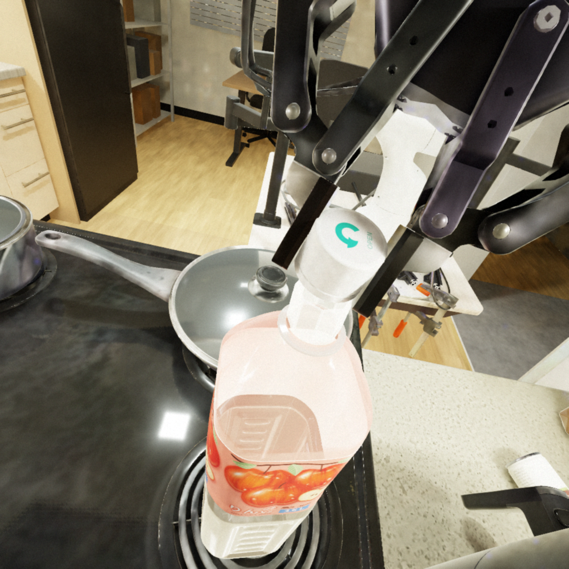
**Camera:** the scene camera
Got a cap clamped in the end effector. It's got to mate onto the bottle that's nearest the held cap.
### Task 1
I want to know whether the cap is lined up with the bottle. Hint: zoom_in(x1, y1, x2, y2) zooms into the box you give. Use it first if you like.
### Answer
zoom_in(230, 210, 400, 380)
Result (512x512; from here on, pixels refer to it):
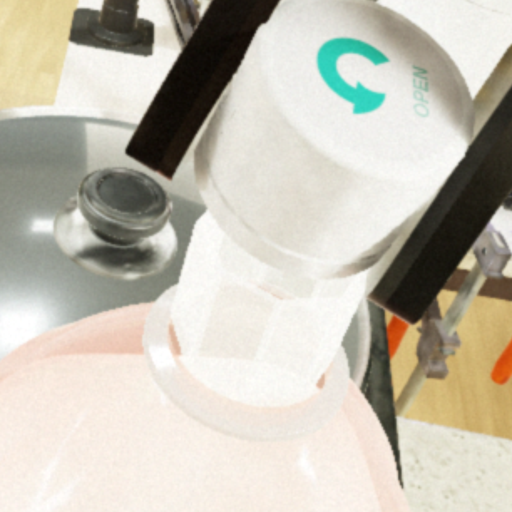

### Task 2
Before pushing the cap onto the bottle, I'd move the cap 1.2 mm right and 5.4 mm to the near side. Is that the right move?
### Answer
Not yet. Tilt the cap's back end 10° left and 12° to the far side, pivoting on its leading end. Then make that move, and push it straight on.
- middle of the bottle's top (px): [285, 242]
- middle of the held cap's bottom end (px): [297, 183]
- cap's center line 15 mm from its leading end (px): [342, 117]
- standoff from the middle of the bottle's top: 6.5 mm
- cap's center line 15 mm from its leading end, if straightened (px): [328, 96]
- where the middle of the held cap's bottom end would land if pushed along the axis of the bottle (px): [284, 217]
